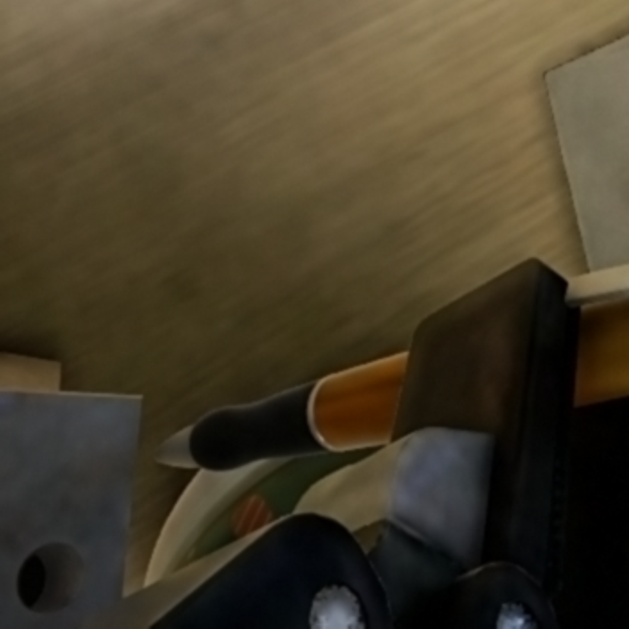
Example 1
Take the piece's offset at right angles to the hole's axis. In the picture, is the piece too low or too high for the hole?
It's too high in the picture.

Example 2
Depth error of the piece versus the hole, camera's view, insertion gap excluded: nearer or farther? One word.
farther

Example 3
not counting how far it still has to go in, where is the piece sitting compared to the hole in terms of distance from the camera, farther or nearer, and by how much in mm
farther, 19.0 mm

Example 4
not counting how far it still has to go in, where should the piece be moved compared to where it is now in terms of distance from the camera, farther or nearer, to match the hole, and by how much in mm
nearer, 19.0 mm

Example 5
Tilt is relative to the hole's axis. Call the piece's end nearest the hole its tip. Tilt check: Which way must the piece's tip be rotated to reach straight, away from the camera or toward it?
The tip must be rotated 5° away from the camera.

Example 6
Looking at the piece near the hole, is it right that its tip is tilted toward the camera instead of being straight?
Yes

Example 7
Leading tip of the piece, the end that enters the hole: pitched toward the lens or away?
Toward the lens
